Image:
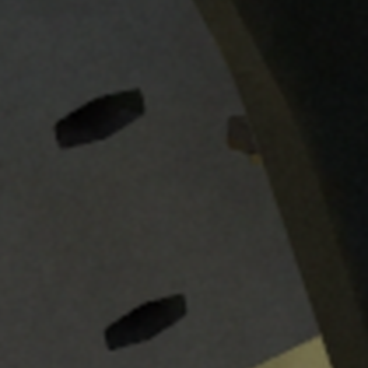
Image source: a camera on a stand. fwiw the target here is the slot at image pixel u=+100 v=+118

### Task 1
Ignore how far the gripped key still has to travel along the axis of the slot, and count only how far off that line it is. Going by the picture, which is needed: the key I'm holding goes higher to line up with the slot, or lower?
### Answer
lower

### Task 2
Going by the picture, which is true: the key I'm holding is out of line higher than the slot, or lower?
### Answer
higher

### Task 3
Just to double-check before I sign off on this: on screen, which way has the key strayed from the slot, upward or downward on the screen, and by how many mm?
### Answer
Upward, 3.0 mm

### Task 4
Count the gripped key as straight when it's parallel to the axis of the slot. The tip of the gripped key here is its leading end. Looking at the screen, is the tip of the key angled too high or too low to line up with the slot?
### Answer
Too high

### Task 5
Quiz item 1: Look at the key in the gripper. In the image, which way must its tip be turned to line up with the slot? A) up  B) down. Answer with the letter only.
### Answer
B

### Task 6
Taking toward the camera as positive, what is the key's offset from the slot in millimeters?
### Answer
-9.9 mm

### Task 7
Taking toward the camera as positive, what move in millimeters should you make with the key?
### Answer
9.9 mm

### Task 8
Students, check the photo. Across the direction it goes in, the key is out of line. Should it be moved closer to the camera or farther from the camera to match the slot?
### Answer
Closer
